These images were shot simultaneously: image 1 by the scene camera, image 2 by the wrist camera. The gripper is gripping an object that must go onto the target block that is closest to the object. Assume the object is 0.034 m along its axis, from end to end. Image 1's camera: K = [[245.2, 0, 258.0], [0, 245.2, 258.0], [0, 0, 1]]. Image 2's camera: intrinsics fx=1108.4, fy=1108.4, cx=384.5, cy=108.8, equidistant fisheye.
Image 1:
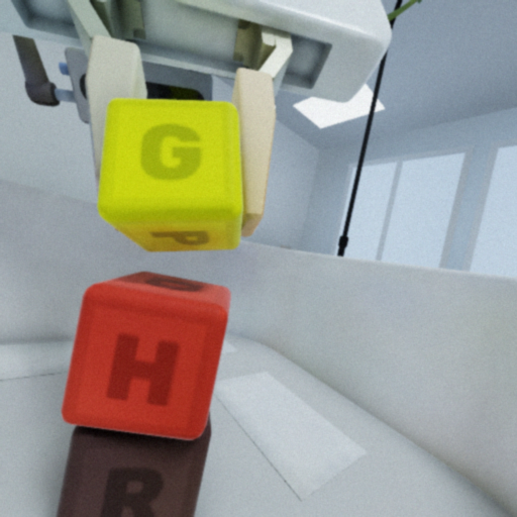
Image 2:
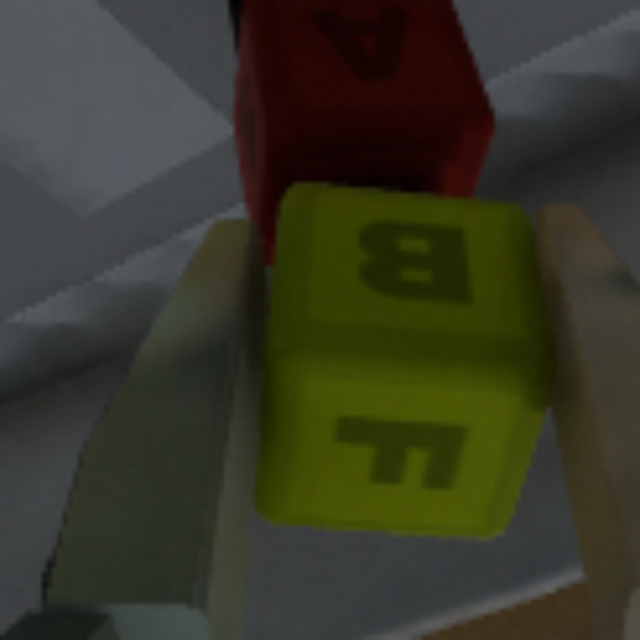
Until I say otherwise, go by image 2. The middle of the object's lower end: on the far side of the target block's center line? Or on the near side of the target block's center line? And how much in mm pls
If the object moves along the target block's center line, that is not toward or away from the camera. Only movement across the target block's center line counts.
Near side, 0.1 mm

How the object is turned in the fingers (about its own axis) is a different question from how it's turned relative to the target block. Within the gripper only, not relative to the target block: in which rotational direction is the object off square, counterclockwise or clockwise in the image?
Clockwise

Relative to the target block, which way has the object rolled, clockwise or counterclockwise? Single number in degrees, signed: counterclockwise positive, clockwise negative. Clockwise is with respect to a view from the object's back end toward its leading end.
0

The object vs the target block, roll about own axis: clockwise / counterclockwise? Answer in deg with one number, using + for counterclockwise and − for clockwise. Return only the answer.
0

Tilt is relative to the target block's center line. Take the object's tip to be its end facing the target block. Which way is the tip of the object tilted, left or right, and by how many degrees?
Right, 8 degrees

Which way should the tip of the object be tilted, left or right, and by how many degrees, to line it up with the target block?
Left, 8 degrees

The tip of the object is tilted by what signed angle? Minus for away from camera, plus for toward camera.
-19°

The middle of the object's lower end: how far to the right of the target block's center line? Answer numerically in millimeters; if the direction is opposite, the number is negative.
-0.1
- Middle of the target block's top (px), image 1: (175, 284)
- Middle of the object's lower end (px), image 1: (184, 238)
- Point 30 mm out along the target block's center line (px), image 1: (195, 185)
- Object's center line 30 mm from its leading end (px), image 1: (184, 150)
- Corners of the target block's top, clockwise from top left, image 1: (86, 282), (141, 269), (230, 286), (226, 308)
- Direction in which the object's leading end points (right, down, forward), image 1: [0.06, 0.97, -0.22]
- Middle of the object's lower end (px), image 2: (392, 280)
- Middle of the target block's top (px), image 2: (374, 205)
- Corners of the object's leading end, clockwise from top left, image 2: (288, 174), (527, 198), (483, 371), (271, 352)
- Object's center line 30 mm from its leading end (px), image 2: (397, 432)
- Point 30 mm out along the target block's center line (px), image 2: (419, 376)
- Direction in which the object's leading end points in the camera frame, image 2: [-0.01, -0.50, 0.86]
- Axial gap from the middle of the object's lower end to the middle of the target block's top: 13.9 mm
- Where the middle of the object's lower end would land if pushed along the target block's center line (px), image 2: (373, 205)
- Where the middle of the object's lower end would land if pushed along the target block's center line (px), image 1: (174, 284)
